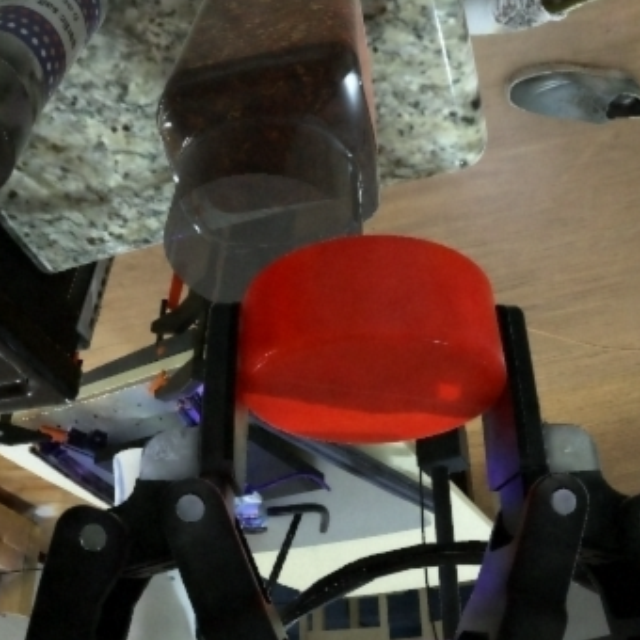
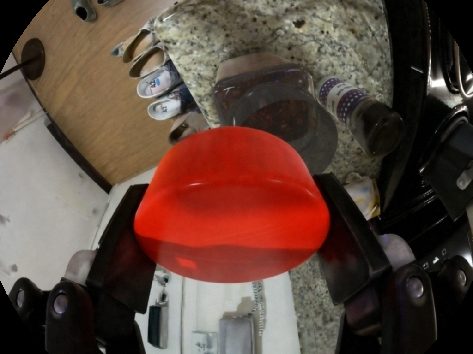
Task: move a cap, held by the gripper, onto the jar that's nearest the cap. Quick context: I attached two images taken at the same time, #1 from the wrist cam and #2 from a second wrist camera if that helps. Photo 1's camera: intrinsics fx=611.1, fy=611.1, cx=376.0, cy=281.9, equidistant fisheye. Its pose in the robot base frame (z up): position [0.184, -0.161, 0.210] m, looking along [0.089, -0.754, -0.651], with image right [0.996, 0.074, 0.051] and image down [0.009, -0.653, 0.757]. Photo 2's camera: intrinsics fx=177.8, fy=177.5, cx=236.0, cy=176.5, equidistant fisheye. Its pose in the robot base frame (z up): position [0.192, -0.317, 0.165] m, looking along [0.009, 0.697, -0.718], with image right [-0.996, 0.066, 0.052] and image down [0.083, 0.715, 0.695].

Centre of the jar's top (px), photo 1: (262, 253)
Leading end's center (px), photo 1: (368, 309)
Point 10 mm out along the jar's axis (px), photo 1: (259, 283)
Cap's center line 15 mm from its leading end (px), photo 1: (371, 369)
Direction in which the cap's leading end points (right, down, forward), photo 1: [-0.05, -0.82, 0.57]
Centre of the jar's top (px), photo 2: (287, 154)
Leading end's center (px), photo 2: (232, 199)
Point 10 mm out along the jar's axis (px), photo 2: (294, 169)
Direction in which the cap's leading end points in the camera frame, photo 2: [-0.04, -0.62, 0.78]
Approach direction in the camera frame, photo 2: [-0.05, -0.69, 0.72]
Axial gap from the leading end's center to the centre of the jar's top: 19.8 mm
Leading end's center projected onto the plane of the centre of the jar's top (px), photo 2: (230, 164)
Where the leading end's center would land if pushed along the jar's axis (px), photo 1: (365, 245)
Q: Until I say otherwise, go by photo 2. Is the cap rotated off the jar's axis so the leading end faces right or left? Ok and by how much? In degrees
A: 1 degree left
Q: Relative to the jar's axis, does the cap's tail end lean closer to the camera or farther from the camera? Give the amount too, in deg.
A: 6 degrees closer
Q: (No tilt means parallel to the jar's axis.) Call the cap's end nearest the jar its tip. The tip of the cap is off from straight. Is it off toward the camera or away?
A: away
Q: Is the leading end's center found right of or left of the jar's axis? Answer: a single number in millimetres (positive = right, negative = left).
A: -25.2
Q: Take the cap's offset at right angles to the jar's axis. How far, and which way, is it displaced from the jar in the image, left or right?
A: 25.2 mm left
